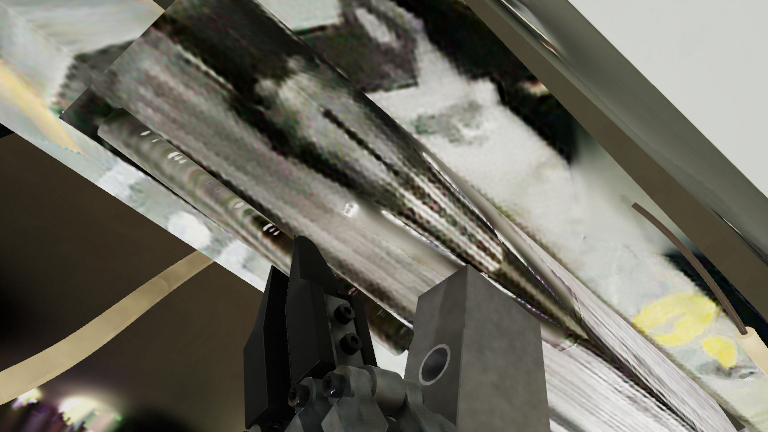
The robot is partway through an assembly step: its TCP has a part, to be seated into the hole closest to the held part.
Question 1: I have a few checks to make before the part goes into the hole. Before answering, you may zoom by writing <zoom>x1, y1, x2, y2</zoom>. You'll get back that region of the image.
<zoom>350, 300, 470, 420</zoom>
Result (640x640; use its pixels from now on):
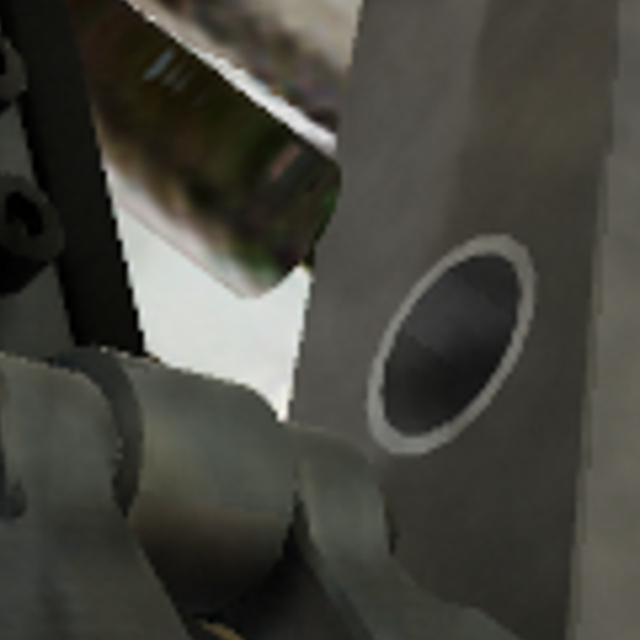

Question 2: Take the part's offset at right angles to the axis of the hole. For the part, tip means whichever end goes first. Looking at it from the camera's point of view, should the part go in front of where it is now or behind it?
front

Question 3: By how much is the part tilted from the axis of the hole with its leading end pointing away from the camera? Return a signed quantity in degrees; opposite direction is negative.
-3.3

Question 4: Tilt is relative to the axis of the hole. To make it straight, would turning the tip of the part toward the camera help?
No

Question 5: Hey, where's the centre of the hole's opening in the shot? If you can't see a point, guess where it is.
(449, 342)

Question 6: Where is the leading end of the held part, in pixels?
(286, 227)

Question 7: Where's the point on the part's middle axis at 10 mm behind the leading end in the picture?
(181, 148)

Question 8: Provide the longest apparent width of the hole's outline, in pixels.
206

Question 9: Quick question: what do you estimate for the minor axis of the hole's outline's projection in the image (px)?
106

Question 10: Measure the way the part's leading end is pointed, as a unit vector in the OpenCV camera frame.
[0.76, 0.62, 0.20]

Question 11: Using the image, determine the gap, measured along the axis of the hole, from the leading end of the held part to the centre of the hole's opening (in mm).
14.3

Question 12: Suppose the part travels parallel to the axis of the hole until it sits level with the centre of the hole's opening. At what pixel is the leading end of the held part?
(430, 331)
